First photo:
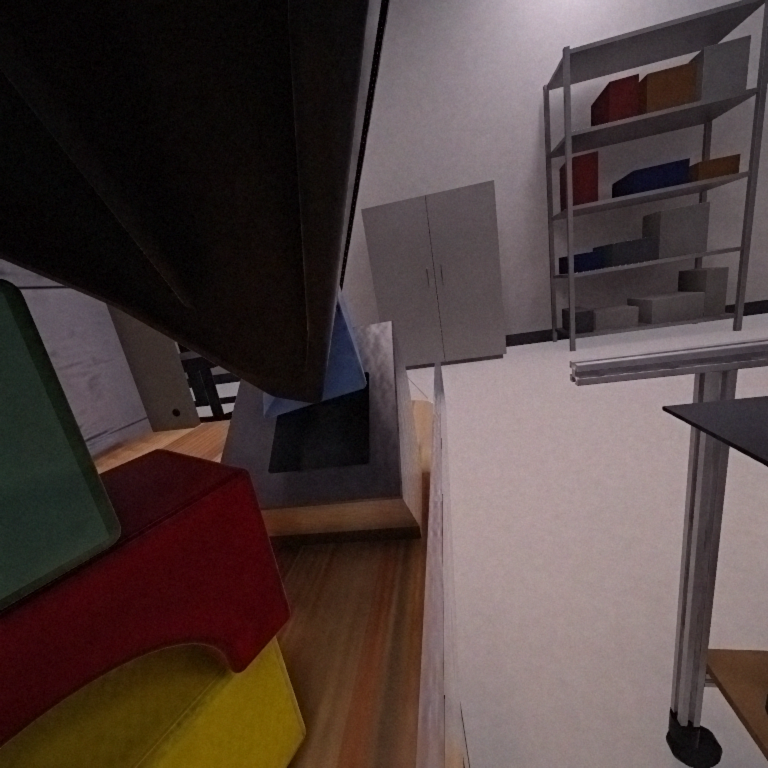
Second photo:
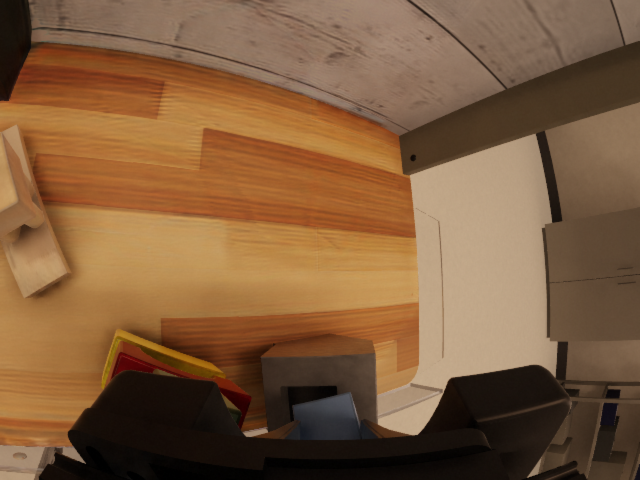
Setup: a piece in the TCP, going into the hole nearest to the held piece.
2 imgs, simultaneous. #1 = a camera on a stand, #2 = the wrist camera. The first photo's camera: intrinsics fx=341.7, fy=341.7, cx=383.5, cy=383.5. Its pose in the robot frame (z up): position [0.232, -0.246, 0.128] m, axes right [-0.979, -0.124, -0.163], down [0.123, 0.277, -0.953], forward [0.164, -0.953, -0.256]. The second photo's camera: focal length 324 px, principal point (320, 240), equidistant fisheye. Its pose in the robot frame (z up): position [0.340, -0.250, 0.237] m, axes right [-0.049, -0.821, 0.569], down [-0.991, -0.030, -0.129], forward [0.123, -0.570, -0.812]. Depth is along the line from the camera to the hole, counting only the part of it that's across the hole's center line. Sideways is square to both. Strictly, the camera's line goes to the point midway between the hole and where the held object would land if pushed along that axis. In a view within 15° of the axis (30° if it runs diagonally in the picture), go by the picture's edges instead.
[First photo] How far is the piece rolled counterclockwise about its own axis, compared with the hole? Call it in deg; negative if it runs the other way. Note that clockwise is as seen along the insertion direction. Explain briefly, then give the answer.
Across its leading end, its midline runs from (264, 378) to (358, 349)
Matched to the hole, that would run from (265, 370) to (359, 356)
So it's rolled about 12° counterclockwise
Answer: +12
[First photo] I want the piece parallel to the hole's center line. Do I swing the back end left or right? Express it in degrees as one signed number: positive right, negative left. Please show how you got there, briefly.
Leading end at (311, 363)
10 mm back along its center line: (297, 339)
If it were straight, that would be at (296, 341)
The difference has a component of 1.6 px right
At about 3.83 px/mm, that's 1.6 / 3.83 = 0.4 mm
Its back end leans asin(0.4 / 10) = 2° that way, so its leading end points left
Answer: -2
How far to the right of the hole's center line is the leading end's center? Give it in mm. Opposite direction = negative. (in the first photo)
+7.0
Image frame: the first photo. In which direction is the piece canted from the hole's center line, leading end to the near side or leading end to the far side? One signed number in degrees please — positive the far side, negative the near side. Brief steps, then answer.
Leading end at (311, 363)
10 mm back along its center line: (297, 339)
If it were straight, that would be at (296, 341)
The difference has a component of 1.0 px to the far side
At about 2.64 px/mm, that's 1.0 / 2.64 = 0.4 mm
Its back end leans asin(0.4 / 10) = 2° that way, so its leading end points to the near side
Answer: -2
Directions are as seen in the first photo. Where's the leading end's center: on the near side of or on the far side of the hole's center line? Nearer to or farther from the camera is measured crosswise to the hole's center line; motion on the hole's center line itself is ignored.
Far side
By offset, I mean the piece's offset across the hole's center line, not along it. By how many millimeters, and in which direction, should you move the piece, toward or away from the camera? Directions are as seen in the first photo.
8.8 mm toward the camera
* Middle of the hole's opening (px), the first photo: (321, 419)
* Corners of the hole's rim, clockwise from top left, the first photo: (282, 384), (369, 371), (369, 463), (267, 473)
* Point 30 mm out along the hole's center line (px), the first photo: (274, 360)
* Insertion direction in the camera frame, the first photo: [0.20, 0.54, 0.82]
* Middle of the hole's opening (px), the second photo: (310, 411)
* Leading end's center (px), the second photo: (328, 422)
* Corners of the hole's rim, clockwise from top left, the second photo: (280, 386), (336, 385), (339, 434), (284, 434)
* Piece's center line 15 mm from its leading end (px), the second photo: (327, 436)
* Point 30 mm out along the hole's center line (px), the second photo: (300, 435)
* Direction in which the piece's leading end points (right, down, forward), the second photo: [0.05, 0.11, 0.99]
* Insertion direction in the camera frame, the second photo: [0.11, 0.12, 0.99]
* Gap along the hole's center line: 13.2 mm
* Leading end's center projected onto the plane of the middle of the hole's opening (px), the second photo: (330, 412)
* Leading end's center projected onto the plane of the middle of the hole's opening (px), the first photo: (327, 387)
